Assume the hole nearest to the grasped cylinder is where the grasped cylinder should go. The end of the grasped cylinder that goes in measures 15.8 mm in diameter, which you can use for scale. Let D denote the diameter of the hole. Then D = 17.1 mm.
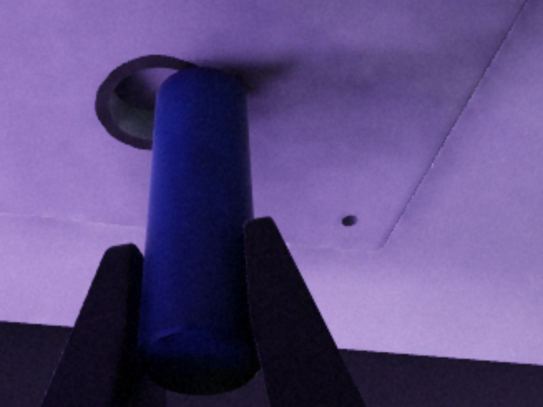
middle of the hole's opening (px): [157, 105]
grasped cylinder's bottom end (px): [201, 100]
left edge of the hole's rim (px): [109, 109]
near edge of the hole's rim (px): [153, 67]
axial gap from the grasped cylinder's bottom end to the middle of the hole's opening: 1.9 mm
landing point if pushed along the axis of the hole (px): [200, 92]

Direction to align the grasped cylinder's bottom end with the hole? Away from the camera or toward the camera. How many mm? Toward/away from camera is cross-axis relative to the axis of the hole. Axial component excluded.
away, 2.0 mm

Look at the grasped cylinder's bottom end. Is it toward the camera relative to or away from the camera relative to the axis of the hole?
toward

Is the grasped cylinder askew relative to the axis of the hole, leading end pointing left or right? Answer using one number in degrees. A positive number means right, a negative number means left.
+5.2

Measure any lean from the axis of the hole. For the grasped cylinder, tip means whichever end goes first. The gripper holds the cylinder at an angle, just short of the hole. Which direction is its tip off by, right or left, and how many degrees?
Right, 5.2 degrees

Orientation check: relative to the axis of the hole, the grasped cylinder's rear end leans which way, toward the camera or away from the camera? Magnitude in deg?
away, 0.1°

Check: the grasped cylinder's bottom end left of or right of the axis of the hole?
right

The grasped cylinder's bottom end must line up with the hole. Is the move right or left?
left
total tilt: 5.2°
